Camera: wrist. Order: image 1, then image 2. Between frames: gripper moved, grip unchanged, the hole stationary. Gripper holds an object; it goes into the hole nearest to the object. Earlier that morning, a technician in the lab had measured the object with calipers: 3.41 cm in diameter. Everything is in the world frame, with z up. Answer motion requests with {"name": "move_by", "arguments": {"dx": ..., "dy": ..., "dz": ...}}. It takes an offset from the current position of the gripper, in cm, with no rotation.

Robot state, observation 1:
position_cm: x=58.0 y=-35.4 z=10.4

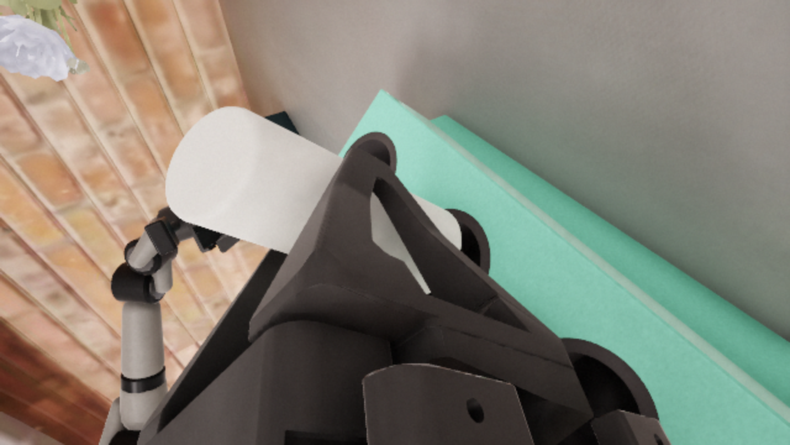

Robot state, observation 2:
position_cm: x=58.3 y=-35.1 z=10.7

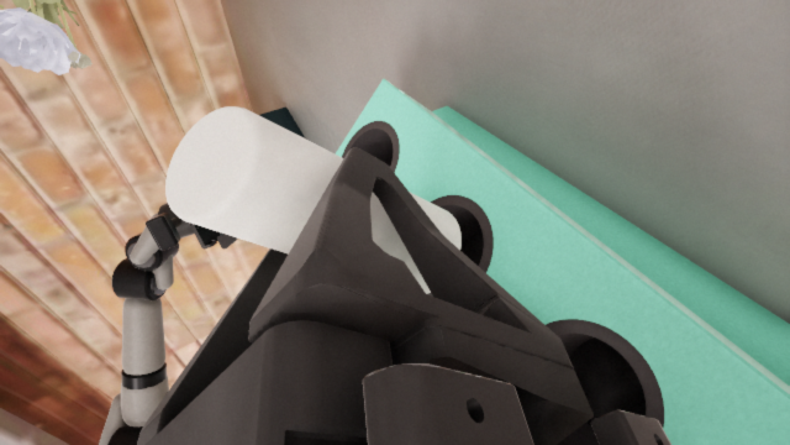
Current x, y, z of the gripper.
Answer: x=58.3 y=-35.1 z=10.7
